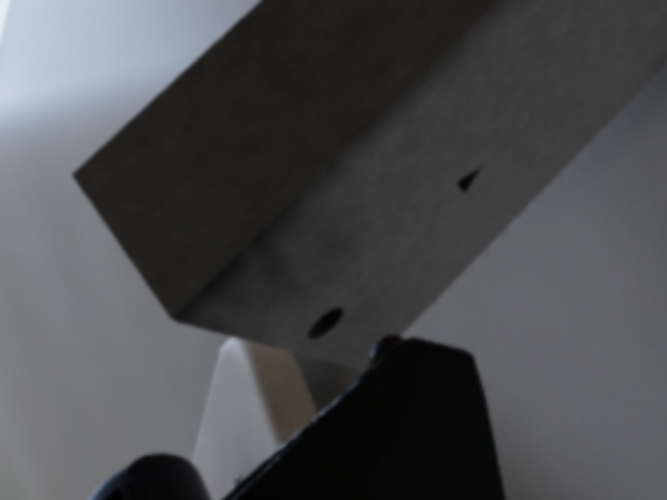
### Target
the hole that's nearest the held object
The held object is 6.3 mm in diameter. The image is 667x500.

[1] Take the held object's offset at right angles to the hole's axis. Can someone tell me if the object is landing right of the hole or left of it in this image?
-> It's landing right of it.

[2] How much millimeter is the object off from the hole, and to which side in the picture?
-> 4.5 mm to the right

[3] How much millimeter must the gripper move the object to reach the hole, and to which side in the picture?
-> 4.5 mm to the left

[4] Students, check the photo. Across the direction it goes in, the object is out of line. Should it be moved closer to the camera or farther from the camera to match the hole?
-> Farther

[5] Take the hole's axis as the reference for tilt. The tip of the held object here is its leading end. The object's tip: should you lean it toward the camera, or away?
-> away
